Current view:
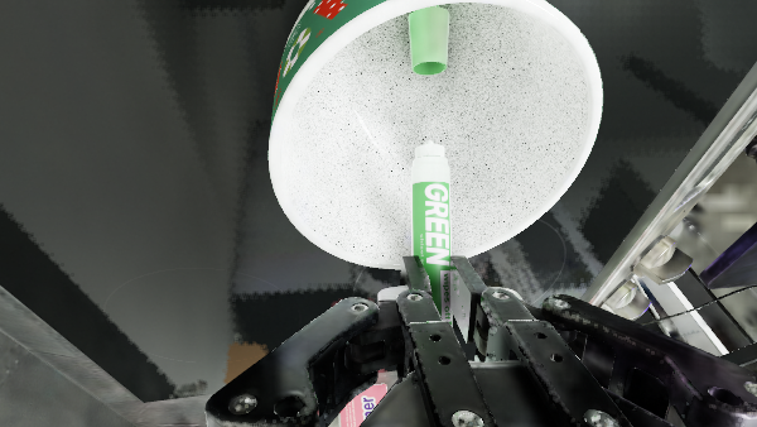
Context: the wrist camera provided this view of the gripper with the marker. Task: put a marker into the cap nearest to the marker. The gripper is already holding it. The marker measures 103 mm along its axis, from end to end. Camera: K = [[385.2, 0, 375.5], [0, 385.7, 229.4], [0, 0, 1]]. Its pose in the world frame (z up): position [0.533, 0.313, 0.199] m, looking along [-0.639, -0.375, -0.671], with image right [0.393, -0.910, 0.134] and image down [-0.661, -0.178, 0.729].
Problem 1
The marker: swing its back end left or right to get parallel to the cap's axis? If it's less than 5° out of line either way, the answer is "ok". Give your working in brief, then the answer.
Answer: Leading end at (429, 140)
50 mm back along its center line: (431, 247)
If it were straight, that would be at (429, 247)
The difference has a component of 1.2 px right
At about 2.19 px/mm, that's 1.2 / 2.19 = 0.5 mm
Its back end leans asin(0.5 / 50) = 1° that way, so its leading end points left
So: ok

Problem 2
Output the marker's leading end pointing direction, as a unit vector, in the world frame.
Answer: [0.60, 0.15, -0.78]

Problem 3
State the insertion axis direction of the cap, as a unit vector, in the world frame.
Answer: [0.66, 0.18, -0.73]

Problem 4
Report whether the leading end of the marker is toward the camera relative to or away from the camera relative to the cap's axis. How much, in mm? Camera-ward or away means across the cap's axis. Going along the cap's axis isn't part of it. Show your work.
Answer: Leading end at (429, 140), cap at (429, 68)
Gap along the axis ≈ 31.7 mm
Pushed straight in, it lands at (429, 72)
Its miss has a component of 4.3 px away from the camera
Scale that way ≈ 0.88 px/mm
Offset = 4.3 / 0.88 = 4.9 mm
So: Away, 4.9 mm

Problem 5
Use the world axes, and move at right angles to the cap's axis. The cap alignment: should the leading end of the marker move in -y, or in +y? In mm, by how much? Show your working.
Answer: Move right ≈ -0.1 mm, along [0.48, -0.85, 0.22]
Move away from the camera ≈ -4.8 mm, along [-0.58, -0.50, -0.65]
y: -0.1 × -0.85 + -4.8 × -0.5 = 2.5 mm
So: +y, 2.5 mm

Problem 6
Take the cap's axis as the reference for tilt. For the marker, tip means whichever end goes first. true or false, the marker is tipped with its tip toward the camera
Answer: false

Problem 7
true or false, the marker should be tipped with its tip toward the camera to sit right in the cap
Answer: true

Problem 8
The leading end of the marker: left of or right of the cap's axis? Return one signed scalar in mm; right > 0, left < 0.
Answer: 0.1
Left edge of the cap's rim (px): (413, 69)
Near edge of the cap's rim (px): (429, 61)
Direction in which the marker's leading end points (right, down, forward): [0.00, -1.00, 0.08]
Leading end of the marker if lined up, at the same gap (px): (429, 138)
